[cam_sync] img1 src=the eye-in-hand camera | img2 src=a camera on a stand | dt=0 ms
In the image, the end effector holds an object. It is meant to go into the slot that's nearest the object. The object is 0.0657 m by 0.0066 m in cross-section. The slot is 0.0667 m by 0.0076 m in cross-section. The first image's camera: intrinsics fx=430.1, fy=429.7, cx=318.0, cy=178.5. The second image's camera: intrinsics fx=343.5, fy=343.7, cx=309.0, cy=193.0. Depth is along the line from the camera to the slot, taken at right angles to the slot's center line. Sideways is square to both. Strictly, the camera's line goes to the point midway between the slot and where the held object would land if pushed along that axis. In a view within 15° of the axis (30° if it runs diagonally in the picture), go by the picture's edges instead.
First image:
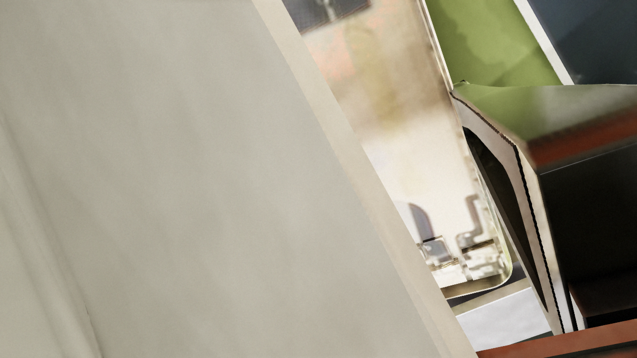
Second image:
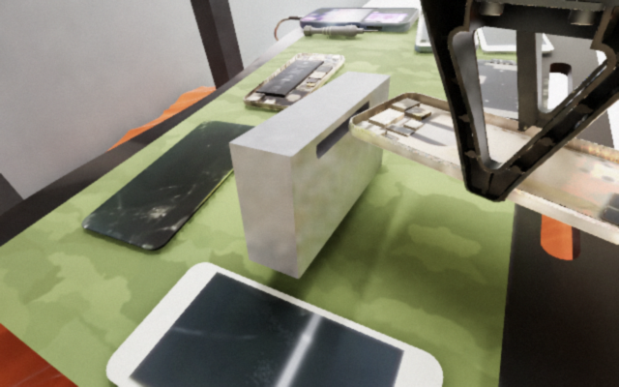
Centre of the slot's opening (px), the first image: (503, 276)
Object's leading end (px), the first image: (427, 298)
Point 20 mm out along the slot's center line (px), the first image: (476, 248)
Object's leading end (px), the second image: (377, 108)
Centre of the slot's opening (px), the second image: (346, 126)
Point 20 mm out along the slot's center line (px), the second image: (385, 133)
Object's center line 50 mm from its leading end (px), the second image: (465, 138)
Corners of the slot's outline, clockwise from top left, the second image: (316, 145), (369, 99), (368, 112), (316, 161)
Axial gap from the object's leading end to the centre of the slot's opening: 6.9 mm
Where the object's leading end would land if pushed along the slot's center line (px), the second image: (365, 107)
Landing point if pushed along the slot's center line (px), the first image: (437, 306)

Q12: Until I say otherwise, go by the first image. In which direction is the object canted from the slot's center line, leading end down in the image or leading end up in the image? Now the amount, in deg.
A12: Down, 15.3°

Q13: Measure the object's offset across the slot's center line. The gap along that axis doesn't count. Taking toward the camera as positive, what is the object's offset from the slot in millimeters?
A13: -11.5 mm

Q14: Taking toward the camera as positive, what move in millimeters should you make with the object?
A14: 11.5 mm

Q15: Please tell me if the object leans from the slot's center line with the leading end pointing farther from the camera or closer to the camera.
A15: Farther

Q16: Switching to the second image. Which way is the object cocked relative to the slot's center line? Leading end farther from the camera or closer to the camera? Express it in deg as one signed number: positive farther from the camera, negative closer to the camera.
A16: 12.4

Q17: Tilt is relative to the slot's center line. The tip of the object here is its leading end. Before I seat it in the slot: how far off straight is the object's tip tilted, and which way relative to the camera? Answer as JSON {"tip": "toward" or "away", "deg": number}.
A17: {"tip": "away", "deg": 12.4}
